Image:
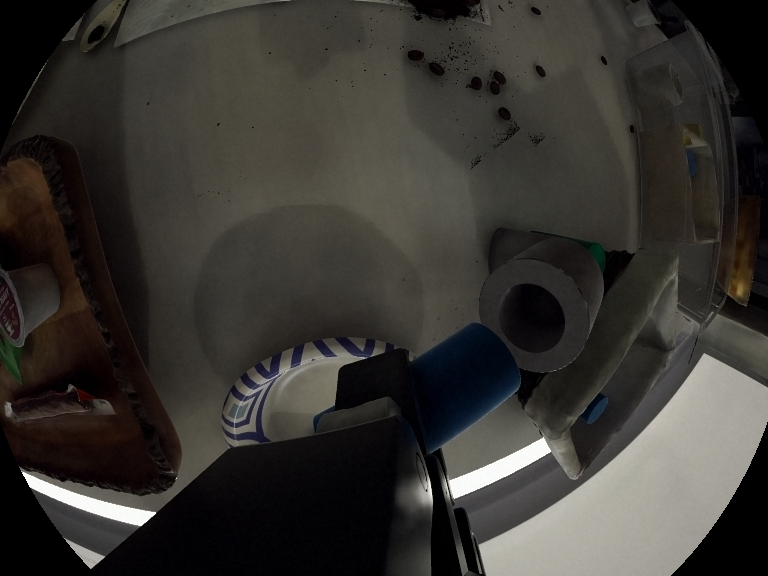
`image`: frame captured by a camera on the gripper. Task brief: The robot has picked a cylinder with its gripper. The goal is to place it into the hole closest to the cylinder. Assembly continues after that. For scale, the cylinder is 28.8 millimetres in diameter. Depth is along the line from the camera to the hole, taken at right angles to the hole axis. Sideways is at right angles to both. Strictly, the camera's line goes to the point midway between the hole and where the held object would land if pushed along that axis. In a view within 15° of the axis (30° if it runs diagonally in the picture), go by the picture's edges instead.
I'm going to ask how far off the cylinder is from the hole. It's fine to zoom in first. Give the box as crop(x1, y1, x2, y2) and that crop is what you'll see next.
crop(380, 250, 600, 470)
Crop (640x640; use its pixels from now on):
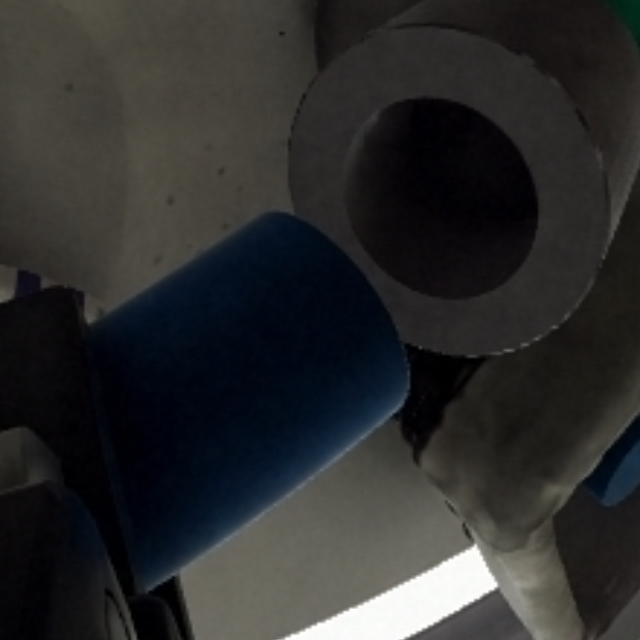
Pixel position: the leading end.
(327, 312)
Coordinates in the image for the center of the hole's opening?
(436, 202)
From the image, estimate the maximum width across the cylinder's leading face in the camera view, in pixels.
239 px
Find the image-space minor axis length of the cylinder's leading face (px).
95 px
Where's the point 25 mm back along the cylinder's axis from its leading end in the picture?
(152, 435)
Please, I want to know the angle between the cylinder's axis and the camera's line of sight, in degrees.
67 deg
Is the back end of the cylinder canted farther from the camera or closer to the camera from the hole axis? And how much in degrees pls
Farther, 24 deg
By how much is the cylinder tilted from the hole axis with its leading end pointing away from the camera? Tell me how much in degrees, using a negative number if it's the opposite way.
-24
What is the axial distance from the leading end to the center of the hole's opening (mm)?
33.9 mm
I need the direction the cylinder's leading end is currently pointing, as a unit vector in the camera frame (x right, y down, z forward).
[0.86, -0.47, 0.20]
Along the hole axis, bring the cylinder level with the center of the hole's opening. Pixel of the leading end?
(435, 199)
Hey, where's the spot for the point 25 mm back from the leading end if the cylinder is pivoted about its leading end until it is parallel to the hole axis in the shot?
(198, 433)
